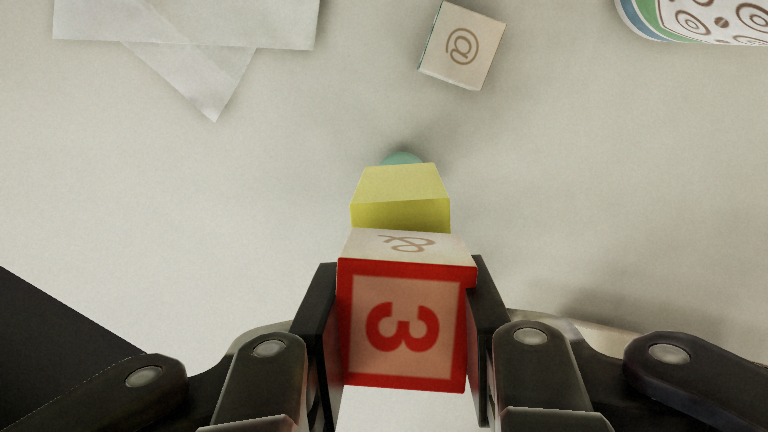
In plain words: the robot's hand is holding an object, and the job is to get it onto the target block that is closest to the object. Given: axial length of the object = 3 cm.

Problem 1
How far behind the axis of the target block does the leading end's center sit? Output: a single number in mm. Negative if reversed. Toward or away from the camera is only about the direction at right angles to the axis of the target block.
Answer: 7.8
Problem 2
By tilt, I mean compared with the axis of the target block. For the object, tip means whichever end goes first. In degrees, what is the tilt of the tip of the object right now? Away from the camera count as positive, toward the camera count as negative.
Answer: +5°
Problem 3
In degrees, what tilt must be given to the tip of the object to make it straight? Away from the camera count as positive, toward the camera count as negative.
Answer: -5°
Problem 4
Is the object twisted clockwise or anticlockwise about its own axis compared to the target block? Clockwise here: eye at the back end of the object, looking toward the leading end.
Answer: clockwise
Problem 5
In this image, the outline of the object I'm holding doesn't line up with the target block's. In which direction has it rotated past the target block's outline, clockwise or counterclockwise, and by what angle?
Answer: Clockwise, 7°.
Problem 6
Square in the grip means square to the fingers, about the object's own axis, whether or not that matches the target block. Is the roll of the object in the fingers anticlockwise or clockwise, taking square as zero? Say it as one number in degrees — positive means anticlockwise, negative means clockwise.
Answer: -8
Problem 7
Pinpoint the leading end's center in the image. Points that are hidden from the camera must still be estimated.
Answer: (401, 281)
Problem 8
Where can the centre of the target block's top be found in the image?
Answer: (402, 248)
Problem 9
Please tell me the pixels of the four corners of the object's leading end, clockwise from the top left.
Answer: (351, 226), (460, 233), (450, 335), (346, 327)
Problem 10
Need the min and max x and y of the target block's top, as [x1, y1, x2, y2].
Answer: [348, 197, 453, 296]
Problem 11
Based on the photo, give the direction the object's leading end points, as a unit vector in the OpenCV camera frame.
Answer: [0.03, -0.19, 0.98]
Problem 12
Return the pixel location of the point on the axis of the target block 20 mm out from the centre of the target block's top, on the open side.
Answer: (402, 276)
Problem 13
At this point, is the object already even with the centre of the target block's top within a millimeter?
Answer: no
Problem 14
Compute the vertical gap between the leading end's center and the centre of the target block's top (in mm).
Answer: 6.1
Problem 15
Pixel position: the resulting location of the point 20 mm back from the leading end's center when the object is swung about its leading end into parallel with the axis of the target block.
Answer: (402, 316)
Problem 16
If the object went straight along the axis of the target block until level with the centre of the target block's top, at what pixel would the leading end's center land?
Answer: (401, 273)
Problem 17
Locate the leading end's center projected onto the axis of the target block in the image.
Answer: (402, 256)
